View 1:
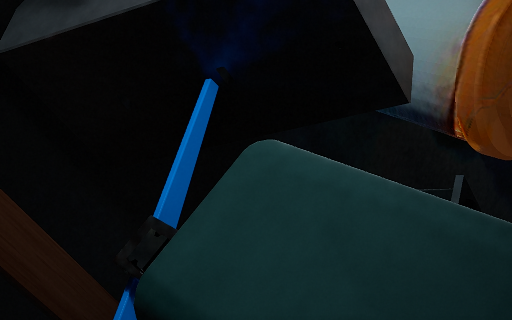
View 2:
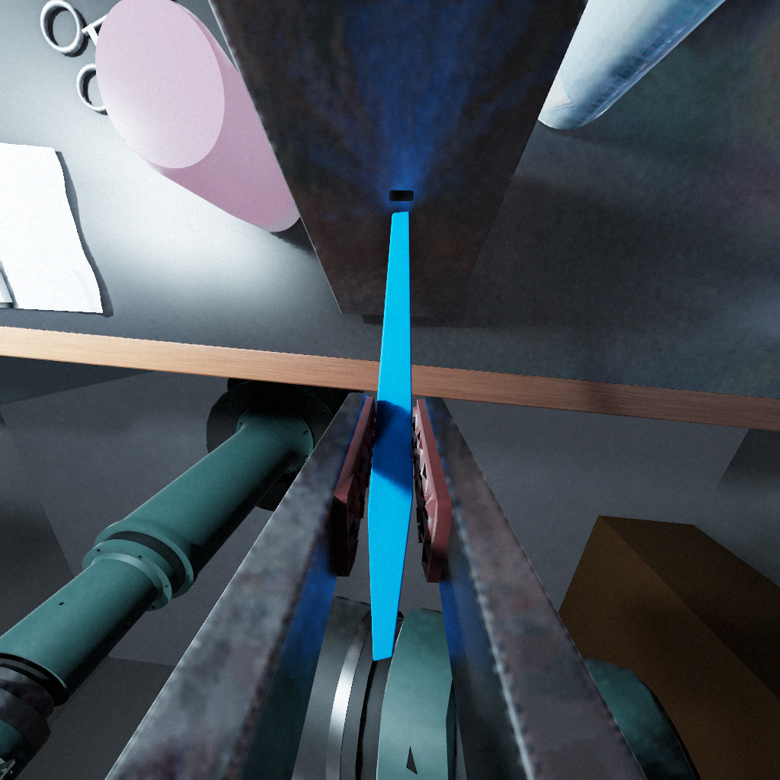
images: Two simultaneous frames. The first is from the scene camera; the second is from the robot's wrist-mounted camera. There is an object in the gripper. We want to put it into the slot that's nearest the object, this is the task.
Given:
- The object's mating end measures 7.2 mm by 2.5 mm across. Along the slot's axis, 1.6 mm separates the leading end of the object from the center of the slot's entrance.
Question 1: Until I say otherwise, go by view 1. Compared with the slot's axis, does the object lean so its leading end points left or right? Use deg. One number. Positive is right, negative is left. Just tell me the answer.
3
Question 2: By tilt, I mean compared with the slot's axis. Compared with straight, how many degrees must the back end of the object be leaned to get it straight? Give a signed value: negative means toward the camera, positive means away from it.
-4°
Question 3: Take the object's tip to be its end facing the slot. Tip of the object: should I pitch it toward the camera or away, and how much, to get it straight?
Away, 4°
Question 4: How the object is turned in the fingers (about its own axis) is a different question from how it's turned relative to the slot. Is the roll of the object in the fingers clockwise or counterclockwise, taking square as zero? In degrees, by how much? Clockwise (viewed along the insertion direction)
Clockwise, 2 degrees
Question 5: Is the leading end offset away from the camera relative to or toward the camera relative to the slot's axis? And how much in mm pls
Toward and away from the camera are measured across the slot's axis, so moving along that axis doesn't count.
Away, 3.4 mm
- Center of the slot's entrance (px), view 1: [225, 75]
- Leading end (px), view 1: [212, 81]
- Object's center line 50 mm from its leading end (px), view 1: [172, 198]
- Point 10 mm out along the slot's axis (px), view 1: [220, 95]
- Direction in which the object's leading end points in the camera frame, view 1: [0.23, -0.80, 0.55]
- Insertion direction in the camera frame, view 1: [0.16, -0.78, 0.61]
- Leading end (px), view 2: [400, 213]
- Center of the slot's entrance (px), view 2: [401, 195]
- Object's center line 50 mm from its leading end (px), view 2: [396, 349]
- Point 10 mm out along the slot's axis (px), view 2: [399, 220]
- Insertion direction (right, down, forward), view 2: [0.06, -0.97, 0.22]
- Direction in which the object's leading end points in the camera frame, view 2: [0.04, -0.99, 0.13]
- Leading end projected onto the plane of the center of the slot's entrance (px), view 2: [401, 210]
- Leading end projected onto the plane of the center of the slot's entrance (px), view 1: [213, 78]
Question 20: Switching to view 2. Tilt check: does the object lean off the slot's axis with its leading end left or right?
Left
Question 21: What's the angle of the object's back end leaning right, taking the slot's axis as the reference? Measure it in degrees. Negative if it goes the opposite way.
2
